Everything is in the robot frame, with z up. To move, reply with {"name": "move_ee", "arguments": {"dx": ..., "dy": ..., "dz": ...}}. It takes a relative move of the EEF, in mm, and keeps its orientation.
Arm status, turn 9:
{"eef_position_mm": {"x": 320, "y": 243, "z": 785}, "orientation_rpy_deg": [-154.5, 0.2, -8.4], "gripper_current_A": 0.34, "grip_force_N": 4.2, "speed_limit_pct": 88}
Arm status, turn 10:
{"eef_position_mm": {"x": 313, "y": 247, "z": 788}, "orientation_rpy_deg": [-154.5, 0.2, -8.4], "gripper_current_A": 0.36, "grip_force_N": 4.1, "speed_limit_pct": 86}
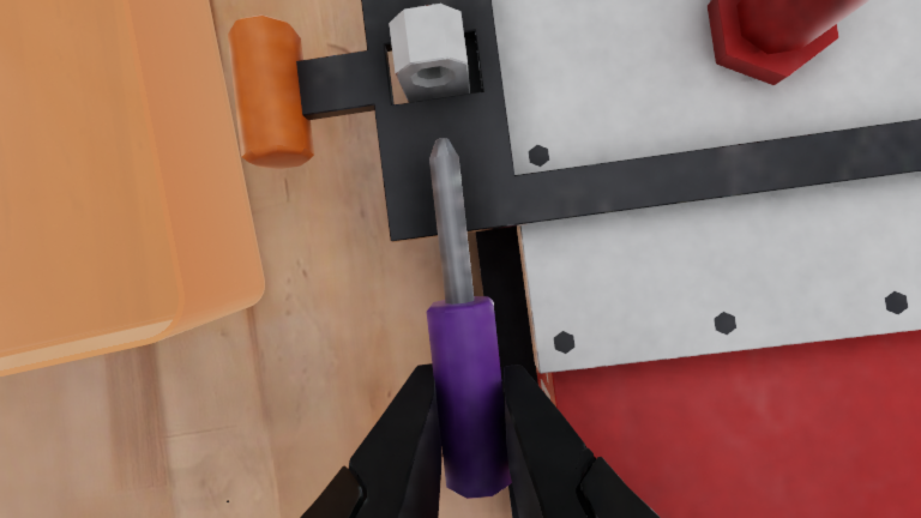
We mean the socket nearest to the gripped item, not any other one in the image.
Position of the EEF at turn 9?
{"x": 320, "y": 243, "z": 785}
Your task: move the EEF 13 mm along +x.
{"name": "move_ee", "arguments": {"dx": 13, "dy": 0, "dz": 0}}
